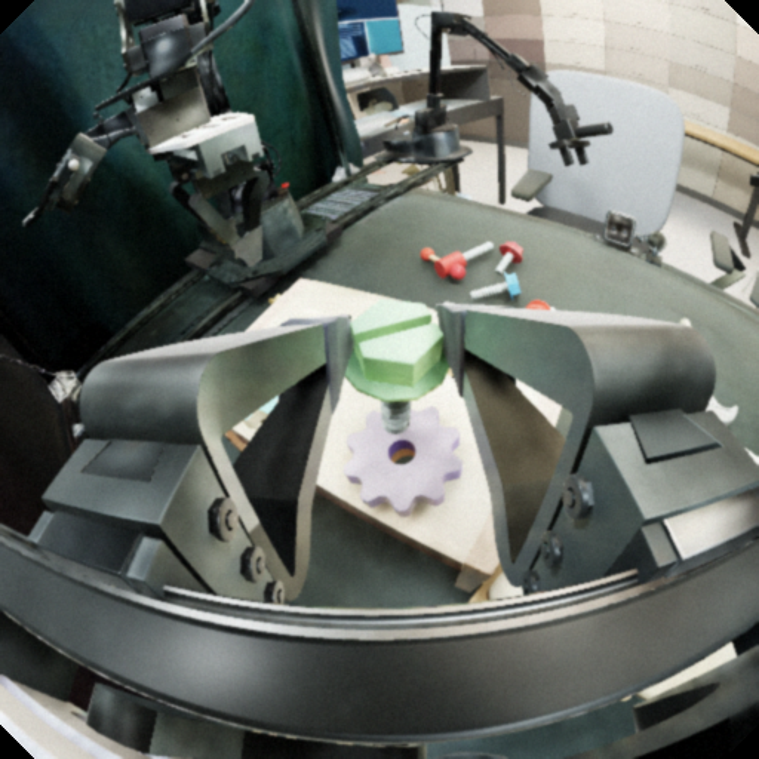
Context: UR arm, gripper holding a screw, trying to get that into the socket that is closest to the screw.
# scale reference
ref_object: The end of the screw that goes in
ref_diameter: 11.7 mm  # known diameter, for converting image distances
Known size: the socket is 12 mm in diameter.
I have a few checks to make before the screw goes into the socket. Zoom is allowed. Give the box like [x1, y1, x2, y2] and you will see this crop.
[320, 360, 470, 510]
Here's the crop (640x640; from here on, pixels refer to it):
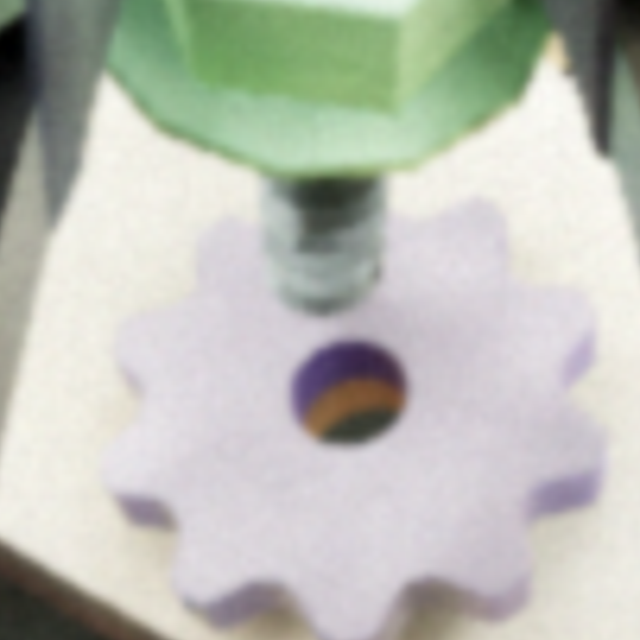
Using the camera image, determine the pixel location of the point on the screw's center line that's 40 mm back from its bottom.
[317, 25]
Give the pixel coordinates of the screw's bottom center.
[318, 271]
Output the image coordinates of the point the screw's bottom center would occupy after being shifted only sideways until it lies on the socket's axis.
[336, 349]
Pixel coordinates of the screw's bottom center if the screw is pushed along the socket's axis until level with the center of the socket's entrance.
[331, 316]
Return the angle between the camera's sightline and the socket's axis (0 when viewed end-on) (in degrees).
28 degrees
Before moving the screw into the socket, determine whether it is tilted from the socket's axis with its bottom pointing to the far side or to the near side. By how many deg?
Far side, 5 degrees
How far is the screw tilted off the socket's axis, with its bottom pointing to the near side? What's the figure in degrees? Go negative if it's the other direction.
-5
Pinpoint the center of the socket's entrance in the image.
[348, 392]
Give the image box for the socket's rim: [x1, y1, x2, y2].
[290, 340, 407, 445]
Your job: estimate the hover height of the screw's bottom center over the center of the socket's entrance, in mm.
9.2 mm
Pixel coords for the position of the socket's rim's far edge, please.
[334, 342]
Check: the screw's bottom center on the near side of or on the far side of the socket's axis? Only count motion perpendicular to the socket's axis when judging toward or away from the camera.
Far side
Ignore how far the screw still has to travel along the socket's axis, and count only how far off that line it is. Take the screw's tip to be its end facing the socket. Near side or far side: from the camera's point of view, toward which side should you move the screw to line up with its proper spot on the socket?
Near side
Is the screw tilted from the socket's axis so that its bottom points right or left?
Left
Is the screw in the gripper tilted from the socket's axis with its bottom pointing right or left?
Left
